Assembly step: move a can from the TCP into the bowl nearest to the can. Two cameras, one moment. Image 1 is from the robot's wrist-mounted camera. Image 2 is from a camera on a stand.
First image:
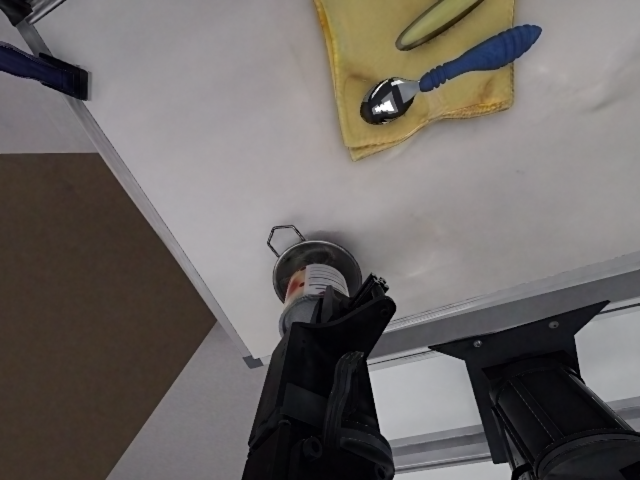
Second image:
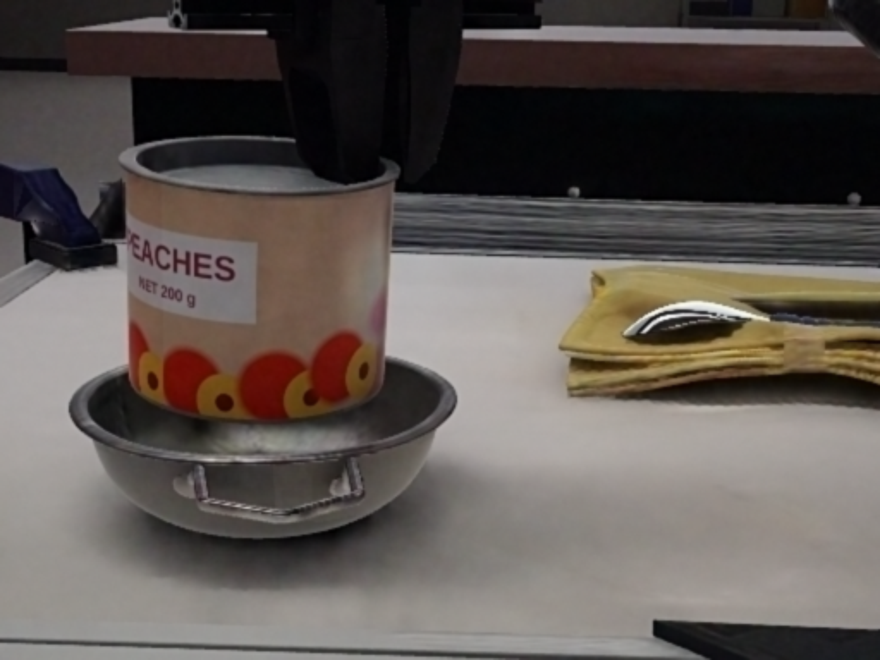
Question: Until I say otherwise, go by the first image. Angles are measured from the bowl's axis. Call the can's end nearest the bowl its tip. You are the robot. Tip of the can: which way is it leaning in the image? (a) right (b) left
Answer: b
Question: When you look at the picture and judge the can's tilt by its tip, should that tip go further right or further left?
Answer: The tip should go further right.
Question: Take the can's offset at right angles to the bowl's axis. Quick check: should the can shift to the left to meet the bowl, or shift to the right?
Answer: It should shift to the left.
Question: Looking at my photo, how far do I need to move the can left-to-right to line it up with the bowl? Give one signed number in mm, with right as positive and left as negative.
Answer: -1.6 mm
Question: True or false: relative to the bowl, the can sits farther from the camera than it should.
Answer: True
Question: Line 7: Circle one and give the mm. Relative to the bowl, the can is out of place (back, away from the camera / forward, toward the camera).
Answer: Back, away from the camera, 5.0 mm
